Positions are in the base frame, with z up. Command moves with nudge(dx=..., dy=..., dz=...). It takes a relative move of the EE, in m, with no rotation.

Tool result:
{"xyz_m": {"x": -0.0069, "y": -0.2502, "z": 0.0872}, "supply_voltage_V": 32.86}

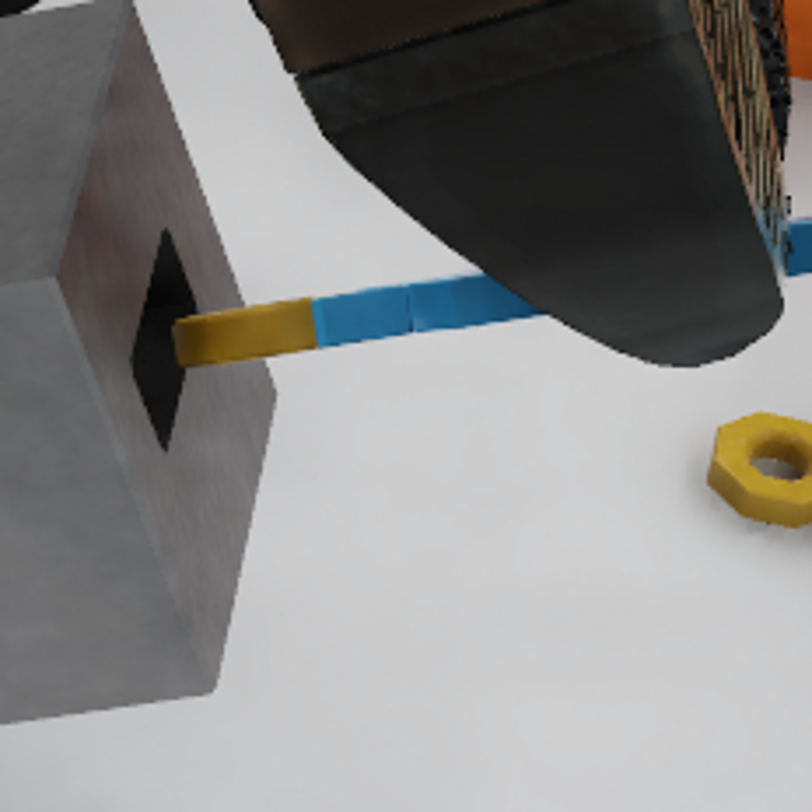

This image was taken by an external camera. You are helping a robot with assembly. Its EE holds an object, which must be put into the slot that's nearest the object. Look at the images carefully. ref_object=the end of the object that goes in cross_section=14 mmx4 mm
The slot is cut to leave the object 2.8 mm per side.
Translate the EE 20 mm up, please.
nudge(dx=0.0000, dy=0.0000, dz=0.0200)
